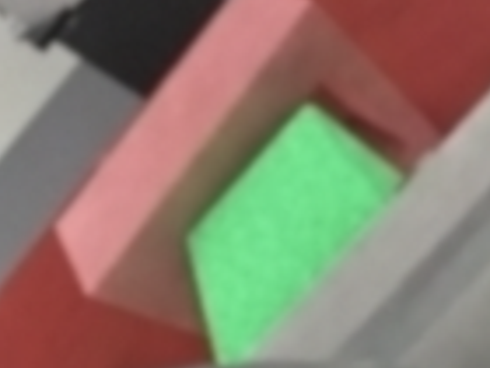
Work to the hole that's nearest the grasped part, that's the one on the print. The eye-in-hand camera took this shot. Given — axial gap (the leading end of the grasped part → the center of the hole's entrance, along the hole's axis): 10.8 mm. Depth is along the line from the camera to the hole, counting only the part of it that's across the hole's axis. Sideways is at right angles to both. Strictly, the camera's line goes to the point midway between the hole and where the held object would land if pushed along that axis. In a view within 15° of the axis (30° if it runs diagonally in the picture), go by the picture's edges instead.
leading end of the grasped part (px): [307, 210]
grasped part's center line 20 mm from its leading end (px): [330, 250]
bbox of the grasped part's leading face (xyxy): [185, 101, 416, 303]
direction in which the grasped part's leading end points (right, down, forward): [-0.31, -0.38, 0.87]
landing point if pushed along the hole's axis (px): [289, 195]
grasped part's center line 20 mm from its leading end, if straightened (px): [345, 244]

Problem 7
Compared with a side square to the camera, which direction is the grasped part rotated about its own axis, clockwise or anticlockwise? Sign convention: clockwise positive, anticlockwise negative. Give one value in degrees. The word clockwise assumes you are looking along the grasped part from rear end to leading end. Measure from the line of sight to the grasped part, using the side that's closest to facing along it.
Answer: -21

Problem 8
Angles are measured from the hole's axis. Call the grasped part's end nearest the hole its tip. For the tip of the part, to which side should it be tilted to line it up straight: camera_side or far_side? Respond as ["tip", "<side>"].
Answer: ["tip", "camera_side"]

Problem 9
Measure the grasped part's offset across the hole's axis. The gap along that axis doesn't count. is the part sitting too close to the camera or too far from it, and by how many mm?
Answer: too close to the camera, 7.9 mm

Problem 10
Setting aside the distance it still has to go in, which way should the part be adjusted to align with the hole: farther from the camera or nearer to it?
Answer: Farther

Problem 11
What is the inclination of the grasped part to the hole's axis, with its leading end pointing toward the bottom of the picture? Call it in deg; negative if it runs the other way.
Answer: -12

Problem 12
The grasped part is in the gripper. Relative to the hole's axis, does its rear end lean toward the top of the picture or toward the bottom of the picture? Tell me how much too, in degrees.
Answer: down, 12 degrees
